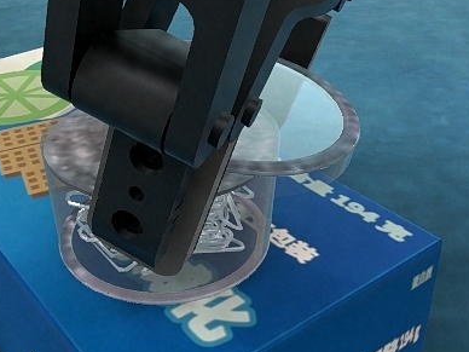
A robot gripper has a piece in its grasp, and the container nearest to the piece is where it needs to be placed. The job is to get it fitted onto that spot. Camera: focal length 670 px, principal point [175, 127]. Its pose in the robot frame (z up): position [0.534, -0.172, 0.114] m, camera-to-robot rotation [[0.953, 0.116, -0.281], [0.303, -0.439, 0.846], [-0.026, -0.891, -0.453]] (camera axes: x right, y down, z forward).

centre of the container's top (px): [160, 137]
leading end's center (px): [222, 118]
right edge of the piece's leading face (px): [349, 135]
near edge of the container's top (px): [156, 203]
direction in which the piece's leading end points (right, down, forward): [-0.15, 0.85, 0.50]
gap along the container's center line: 8 mm
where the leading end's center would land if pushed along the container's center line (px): [222, 148]
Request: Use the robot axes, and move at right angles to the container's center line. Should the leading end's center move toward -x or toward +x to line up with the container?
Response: -x
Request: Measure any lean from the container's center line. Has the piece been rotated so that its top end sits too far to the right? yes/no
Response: yes
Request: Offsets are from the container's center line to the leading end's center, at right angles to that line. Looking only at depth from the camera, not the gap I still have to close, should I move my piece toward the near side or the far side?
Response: Toward the far side.
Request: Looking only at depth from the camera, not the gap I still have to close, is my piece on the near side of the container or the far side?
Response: It's on the near side.
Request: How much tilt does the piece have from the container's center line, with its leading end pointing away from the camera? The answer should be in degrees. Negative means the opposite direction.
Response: 3.3
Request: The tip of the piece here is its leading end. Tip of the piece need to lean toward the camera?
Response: Yes
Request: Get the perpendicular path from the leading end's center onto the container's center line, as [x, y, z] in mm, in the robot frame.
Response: [-16.0, 1.8, 0.0]
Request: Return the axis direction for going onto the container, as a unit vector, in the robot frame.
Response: [0.00, 0.00, -1.00]
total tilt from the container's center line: 10.6 degrees
